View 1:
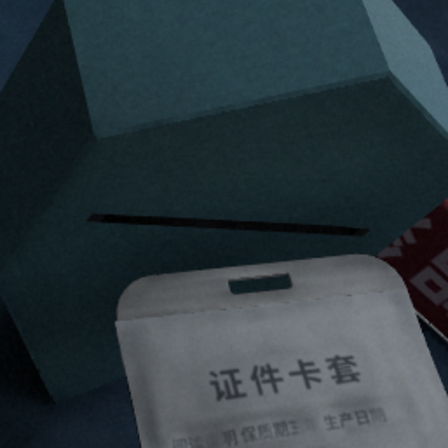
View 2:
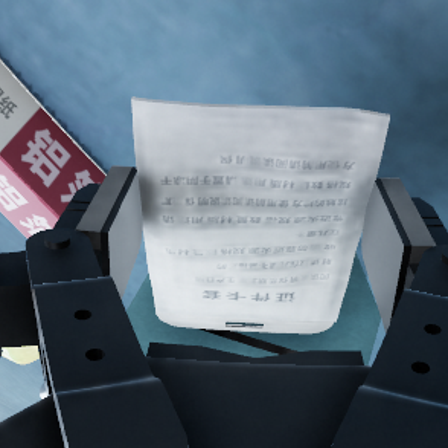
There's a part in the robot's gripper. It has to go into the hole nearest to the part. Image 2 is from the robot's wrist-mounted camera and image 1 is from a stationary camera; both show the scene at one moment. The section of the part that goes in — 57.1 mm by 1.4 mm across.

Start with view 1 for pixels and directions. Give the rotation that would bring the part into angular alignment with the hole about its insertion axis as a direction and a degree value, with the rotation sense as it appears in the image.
clockwise 18 deg
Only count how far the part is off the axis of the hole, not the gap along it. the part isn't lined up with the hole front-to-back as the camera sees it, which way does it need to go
back, away from the camera
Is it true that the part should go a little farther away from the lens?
Yes
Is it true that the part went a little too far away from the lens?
No
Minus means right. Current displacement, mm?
-0.7 mm
